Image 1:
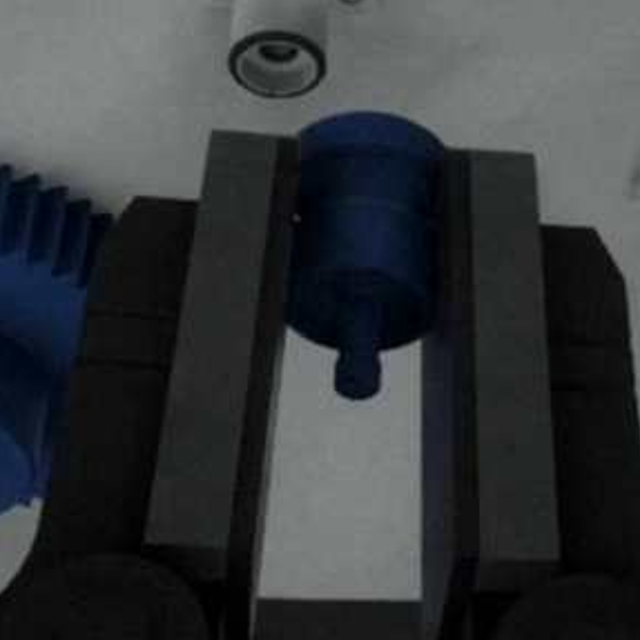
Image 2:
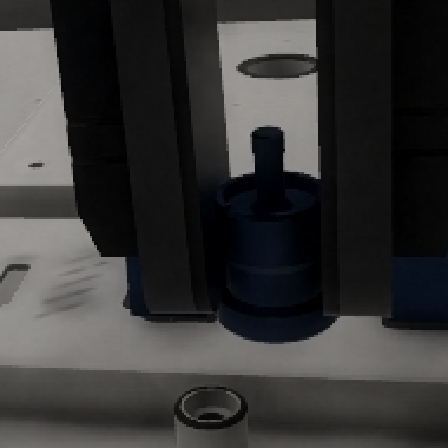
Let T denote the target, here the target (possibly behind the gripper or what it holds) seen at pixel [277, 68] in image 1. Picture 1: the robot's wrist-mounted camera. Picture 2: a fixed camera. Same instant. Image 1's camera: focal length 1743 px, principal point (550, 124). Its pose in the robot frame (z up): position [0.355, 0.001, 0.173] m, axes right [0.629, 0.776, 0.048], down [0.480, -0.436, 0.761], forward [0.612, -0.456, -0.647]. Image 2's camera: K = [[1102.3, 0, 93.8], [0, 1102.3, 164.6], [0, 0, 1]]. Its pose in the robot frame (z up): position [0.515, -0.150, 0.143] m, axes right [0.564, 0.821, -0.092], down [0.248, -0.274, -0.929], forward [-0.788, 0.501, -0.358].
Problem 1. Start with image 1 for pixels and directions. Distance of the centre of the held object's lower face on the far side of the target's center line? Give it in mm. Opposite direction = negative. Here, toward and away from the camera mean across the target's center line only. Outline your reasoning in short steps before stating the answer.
Image 1: leading end at (368, 161), target at (277, 68)
Image 2: leading end at (277, 312), target at (210, 404)
Let g be the gap along the axis, d the offset away from image 1's camera, and s the offset to the right in image 1
s ≈ 7.9 mm
In image 1 it looks 7.0 mm out along the axis: 0.74 g + 0.67 d - 0.02 s = 7.0
In image 2 it looks 9.6 mm out along the axis: 0.83 g - 0.55 d - 0.08 s = 9.6
Solving: g = 11.2 mm, d = -1.7 mm
Final answer: -1.7

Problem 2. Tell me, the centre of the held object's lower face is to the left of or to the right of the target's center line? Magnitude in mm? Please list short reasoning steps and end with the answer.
Leading end at (368, 161), target at (277, 68)
Gap along the axis ≈ 11.2 mm
Pushed straight on, it lands at (370, 60)
Its miss has a component of 92.9 px right
Scale that way ≈ 11.74 px/mm
Offset = 92.9 / 11.74 = 7.9 mm
Final answer: Right, 7.9 mm

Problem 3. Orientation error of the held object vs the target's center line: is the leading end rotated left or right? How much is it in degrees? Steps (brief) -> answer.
Leading end at (368, 161)
20 mm back along its center line: (357, 371)
If it were straight, that would be at (362, 369)
The difference has a component of 4.6 px left
At about 13.52 px/mm, that's 4.6 / 13.52 = 0.3 mm
Its rear end leans asin(0.3 / 20) = 1° that way, so its leading end points right
Final answer: Right, 1°
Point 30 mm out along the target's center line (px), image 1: (255, 364)
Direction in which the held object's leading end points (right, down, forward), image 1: [-0.03, -0.77, 0.63]
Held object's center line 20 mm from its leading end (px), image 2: (268, 145)
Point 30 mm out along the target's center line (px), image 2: (194, 161)
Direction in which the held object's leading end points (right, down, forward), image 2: [0.11, 0.92, 0.37]
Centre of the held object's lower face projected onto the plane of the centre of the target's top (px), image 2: (280, 398)

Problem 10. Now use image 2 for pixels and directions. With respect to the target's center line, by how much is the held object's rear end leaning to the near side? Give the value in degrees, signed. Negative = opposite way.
+1

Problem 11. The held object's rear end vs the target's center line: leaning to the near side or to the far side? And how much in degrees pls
Near side, 1°
